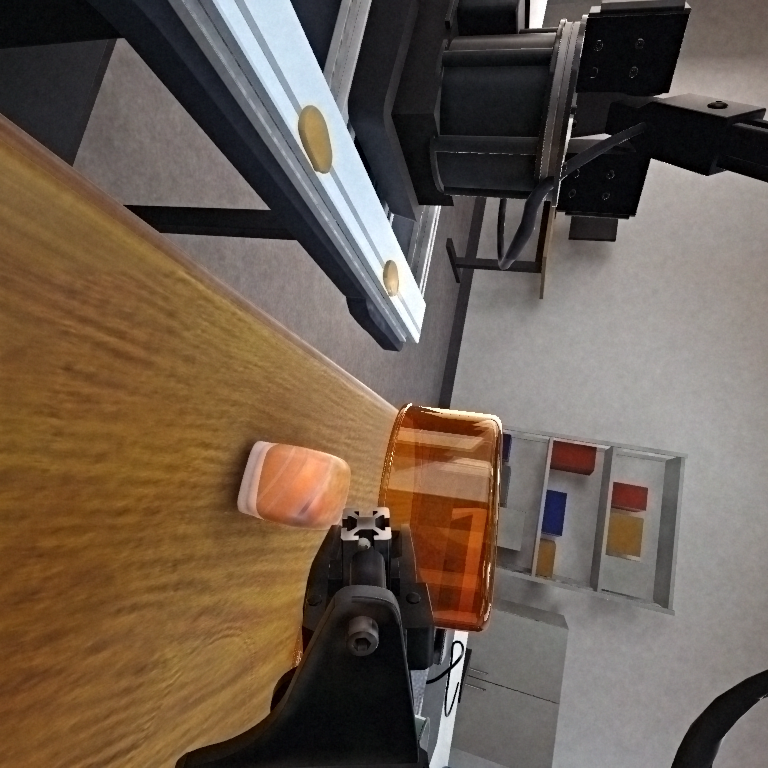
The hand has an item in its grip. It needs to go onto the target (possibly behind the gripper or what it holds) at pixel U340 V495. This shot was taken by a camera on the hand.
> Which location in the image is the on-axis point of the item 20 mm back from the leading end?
(447, 513)

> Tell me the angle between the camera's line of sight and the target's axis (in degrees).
70

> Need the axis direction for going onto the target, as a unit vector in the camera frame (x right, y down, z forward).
[-0.94, -0.14, 0.30]

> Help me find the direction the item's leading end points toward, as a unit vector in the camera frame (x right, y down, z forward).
[-0.98, -0.07, 0.21]

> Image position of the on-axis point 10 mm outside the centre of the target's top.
(363, 500)

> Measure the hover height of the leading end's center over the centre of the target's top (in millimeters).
22.3

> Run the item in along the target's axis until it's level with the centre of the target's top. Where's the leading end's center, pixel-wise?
(347, 496)

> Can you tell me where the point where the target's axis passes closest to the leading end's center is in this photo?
(392, 506)

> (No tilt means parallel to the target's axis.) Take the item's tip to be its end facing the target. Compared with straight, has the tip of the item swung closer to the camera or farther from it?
closer

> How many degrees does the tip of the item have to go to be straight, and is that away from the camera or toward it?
4°, away from the camera

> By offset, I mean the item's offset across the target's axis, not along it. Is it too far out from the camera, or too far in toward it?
Too far out from the camera, 8.8 mm.

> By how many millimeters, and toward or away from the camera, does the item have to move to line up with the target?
8.8 mm toward the camera.
